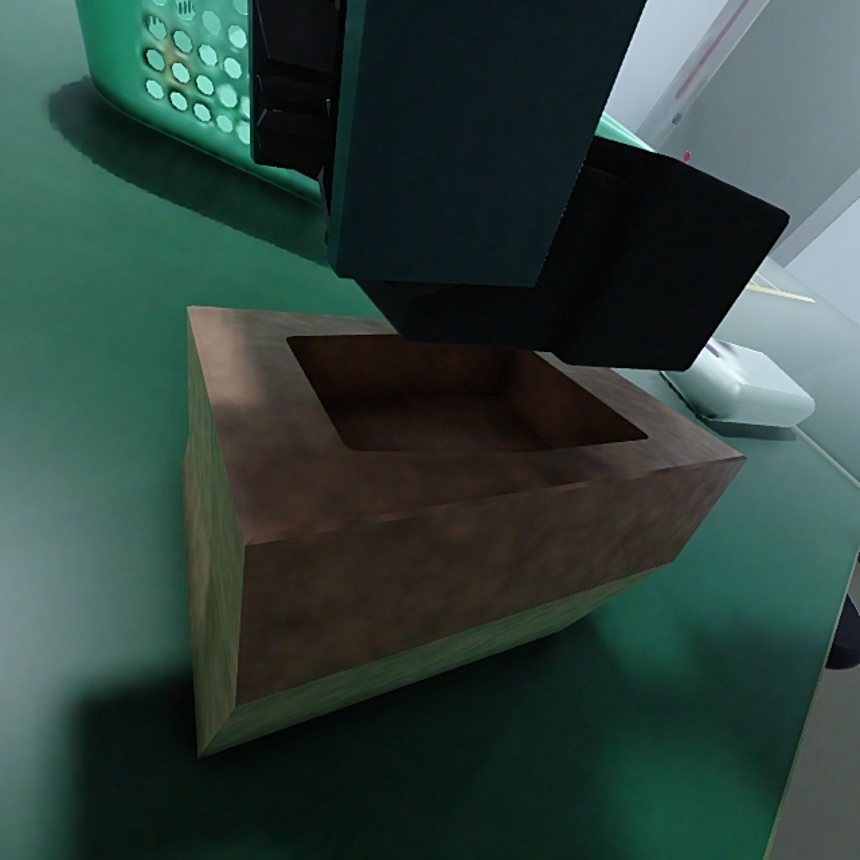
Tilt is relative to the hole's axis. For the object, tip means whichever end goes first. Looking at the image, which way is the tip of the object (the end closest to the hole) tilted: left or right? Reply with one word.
left
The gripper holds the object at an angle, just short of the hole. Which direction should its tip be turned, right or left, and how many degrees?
Right, 4.0 degrees
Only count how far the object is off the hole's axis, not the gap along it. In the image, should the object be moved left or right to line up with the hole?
Left
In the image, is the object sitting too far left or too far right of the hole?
Right
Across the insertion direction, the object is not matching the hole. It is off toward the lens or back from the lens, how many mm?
Back from the lens, 2.4 mm.
